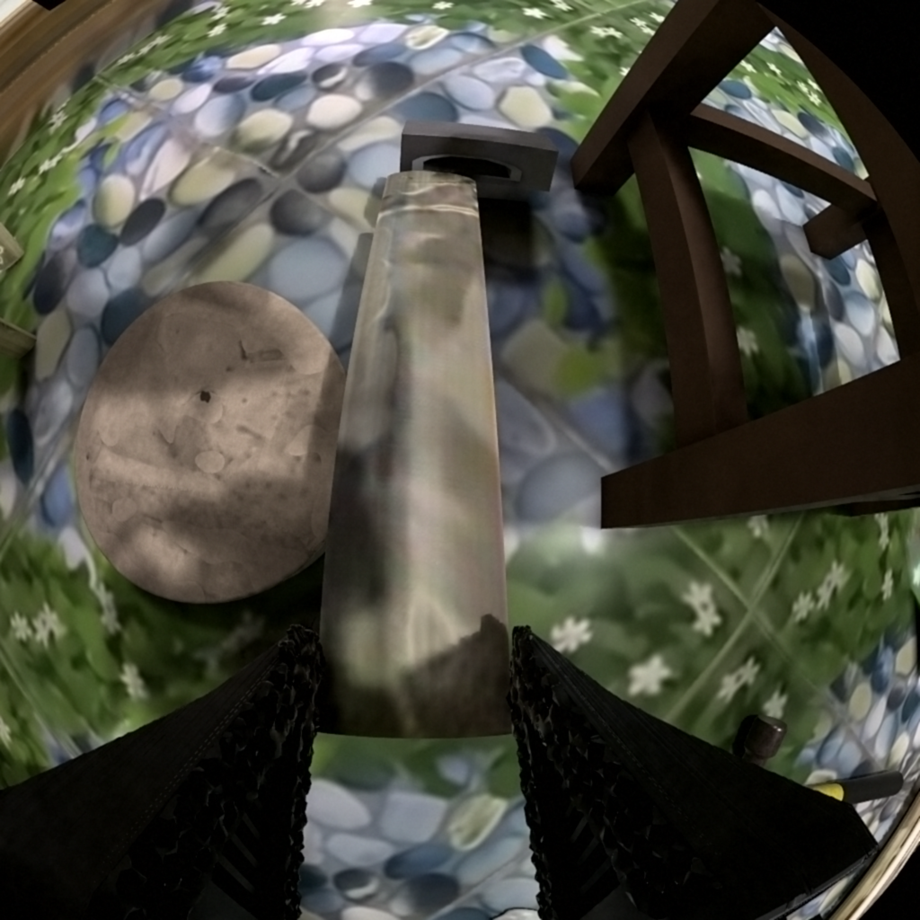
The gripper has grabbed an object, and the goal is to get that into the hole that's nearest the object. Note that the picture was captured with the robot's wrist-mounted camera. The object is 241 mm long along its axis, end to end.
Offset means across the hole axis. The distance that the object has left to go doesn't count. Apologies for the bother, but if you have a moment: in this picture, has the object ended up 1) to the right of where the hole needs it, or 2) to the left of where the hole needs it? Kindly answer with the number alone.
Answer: 2
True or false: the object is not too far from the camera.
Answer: False
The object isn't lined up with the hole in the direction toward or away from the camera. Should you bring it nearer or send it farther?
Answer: Nearer
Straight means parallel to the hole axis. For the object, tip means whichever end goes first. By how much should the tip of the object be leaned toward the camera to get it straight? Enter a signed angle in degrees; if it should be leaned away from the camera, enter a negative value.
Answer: -6°
